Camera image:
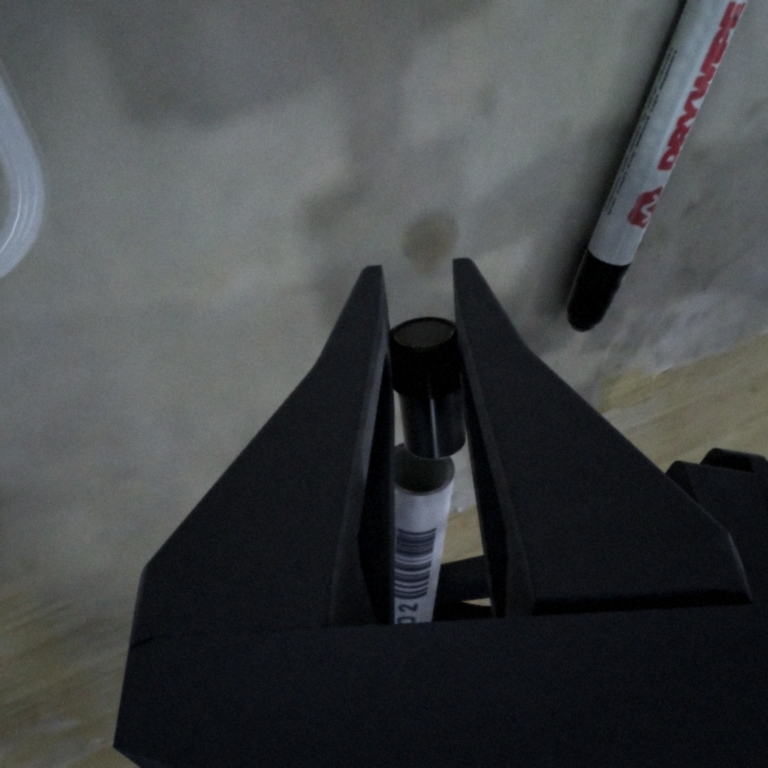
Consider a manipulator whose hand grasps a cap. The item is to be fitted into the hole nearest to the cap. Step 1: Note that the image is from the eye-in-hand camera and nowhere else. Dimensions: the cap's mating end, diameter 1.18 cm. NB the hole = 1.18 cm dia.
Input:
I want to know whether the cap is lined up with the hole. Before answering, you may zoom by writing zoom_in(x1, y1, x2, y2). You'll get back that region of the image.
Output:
zoom_in(310, 260, 600, 550)
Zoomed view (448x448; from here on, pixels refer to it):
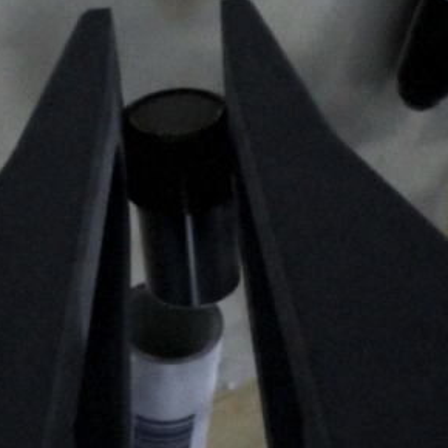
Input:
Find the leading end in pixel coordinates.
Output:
(193, 281)
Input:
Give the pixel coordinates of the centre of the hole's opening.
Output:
(167, 320)
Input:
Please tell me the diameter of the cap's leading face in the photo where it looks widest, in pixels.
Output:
96 px
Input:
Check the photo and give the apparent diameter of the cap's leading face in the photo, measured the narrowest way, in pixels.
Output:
56 px
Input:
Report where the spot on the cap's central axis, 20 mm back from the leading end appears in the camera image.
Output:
(178, 140)
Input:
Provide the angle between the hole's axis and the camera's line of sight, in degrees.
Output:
41°
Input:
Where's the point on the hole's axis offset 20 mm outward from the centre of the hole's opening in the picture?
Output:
(180, 204)
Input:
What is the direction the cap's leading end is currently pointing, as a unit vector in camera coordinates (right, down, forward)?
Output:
[0.12, 0.85, 0.52]
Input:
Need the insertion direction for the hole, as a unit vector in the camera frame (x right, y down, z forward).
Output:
[-0.04, 0.73, 0.68]
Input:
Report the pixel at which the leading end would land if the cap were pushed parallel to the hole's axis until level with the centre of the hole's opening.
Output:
(190, 308)
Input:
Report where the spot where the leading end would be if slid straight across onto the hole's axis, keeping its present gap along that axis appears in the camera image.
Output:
(170, 293)
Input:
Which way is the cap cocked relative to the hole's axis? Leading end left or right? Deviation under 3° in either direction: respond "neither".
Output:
Right
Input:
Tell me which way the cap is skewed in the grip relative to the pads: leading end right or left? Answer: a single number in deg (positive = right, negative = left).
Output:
+1
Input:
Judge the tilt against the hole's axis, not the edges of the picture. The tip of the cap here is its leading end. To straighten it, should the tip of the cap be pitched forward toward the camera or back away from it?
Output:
The tip should be pitched back away from the camera.
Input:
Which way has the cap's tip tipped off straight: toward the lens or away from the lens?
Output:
Toward the lens, by 11°.
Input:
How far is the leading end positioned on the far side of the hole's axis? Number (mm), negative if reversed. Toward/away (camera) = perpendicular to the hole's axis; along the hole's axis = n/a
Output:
+2
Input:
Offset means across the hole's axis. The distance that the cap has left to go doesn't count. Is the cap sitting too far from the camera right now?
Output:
Yes
